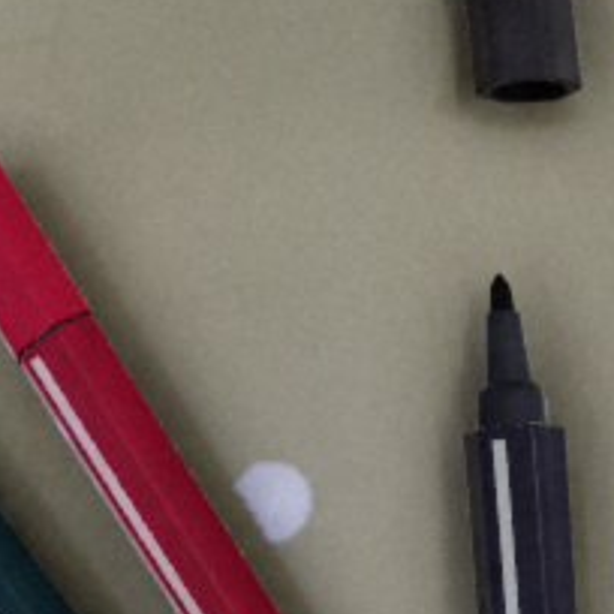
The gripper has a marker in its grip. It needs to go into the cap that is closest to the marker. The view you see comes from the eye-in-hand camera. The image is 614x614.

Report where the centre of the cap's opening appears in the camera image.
(528,91)
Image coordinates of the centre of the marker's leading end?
(498,273)
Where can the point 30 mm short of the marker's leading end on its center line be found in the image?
(522,541)
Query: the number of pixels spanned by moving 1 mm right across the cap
9.4
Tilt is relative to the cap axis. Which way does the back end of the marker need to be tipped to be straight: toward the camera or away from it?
The back end needs to be tipped away from the camera.
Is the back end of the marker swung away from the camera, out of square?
No
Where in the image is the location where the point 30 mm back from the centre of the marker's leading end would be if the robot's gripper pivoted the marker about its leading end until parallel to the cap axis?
(518,537)
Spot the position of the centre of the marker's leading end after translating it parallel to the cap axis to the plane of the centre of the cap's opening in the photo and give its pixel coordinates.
(481,93)
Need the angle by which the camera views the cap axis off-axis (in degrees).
73°
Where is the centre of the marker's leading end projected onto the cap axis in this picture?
(545,271)
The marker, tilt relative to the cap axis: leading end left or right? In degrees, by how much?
Left, 1°
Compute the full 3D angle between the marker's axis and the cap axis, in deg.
8°
